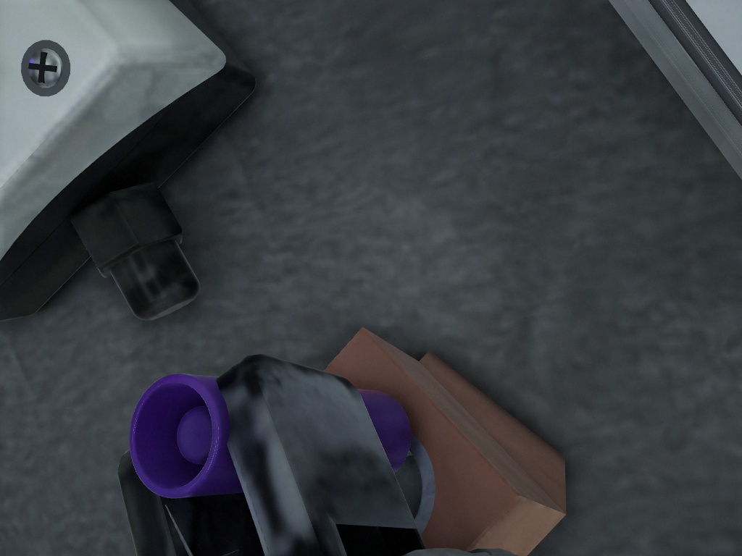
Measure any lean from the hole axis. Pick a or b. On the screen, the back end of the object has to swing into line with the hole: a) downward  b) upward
b

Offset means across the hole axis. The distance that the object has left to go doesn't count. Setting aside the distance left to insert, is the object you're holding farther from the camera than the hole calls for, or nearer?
Farther

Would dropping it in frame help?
Yes

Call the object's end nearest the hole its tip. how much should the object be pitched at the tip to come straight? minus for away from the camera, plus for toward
+1.9°

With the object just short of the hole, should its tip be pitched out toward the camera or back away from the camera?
Out toward the camera

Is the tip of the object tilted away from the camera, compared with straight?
Yes
